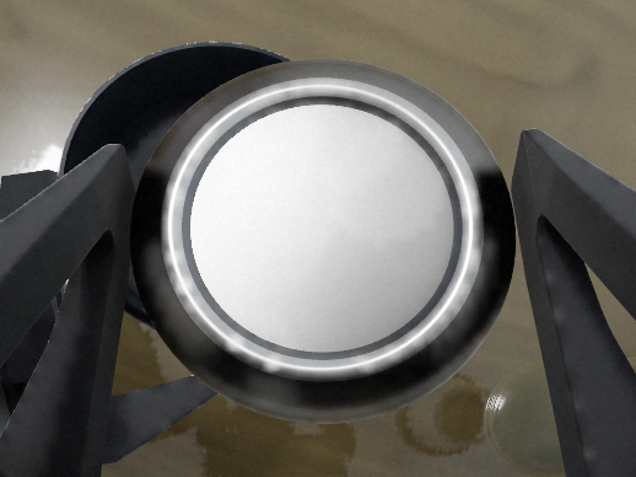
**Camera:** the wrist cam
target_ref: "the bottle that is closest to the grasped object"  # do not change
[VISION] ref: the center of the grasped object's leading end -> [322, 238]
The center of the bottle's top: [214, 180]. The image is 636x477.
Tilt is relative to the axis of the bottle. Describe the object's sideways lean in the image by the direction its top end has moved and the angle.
Left, 5°
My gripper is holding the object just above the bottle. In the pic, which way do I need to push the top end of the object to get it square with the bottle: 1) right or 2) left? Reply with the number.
1
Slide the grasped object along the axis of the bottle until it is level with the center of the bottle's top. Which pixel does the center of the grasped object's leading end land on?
[320, 245]
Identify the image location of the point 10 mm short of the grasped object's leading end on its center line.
[321, 226]
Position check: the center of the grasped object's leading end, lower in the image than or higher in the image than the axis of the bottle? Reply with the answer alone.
lower
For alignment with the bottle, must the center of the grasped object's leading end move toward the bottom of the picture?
no
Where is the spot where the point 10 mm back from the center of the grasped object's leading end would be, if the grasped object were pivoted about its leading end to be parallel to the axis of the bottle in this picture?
[327, 224]
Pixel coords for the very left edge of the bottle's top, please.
[56, 161]
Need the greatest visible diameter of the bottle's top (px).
320 px
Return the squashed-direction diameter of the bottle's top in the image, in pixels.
296 px
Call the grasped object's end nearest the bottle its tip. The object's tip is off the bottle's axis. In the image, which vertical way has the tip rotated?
Up
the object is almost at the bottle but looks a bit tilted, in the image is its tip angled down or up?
its tip is angled up.
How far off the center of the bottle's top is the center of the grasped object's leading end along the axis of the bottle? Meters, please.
0.006 m
